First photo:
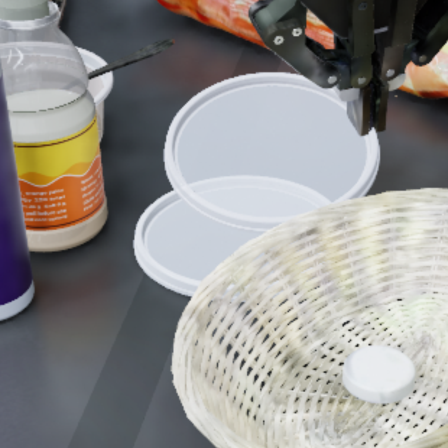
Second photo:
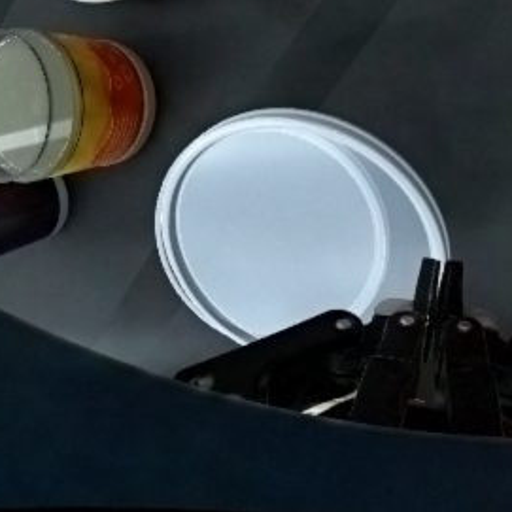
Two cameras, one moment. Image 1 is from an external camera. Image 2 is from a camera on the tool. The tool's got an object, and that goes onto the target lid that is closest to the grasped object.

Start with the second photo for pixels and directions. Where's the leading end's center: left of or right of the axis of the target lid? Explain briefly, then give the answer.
Leading end at [298, 251], target lid at [264, 241]
Gap along the axis ≈ 37.4 mm
Pushed straight on, it lands at [314, 227]
Its miss has a component of 50.7 px right
Scale that way ≈ 2.06 px/mm
Offset = 50.7 / 2.06 = 24.6 mm
Final answer: Right

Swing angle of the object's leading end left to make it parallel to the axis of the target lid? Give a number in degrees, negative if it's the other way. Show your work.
Leading end at [298, 251]
10 mm back along its center line: [291, 264]
If it were straight, that would be at [293, 259]
The difference has a component of 2.9 px left
At about 2.55 px/mm, that's 2.9 / 2.55 = 1.1 mm
Its tail end leans asin(1.1 / 10) = 6° that way, so its leading end points right
Final answer: +6

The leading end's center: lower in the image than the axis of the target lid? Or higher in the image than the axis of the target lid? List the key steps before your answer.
Leading end at [298, 251], target lid at [264, 241]
Gap along the axis ≈ 37.4 mm
Pushed straight on, it lands at [314, 227]
Its miss has a component of 15.8 px up in the image
Scale that way ≈ 2.01 px/mm
Offset = 15.8 / 2.01 = 7.9 mm
Final answer: Higher

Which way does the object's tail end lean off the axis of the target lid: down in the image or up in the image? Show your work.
Leading end at [298, 251]
10 mm back along its center line: [291, 264]
If it were straight, that would be at [293, 259]
The difference has a component of 5.9 px down in the image
At about 2.43 px/mm, that's 5.9 / 2.43 = 2.4 mm
Its tail end leans asin(2.4 / 10) = 14° that way, so its leading end points up in the image
Final answer: Down

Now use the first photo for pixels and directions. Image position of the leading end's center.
[272, 153]

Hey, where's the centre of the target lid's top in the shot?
[240, 227]

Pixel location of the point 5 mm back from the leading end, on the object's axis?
[272, 147]

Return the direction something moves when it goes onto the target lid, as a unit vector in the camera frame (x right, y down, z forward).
[-0.01, 0.82, 0.57]

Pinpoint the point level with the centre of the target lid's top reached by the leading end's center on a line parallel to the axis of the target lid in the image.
[273, 210]

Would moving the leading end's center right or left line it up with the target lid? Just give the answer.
Left

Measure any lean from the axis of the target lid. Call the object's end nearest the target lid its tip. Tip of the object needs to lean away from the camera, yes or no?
No
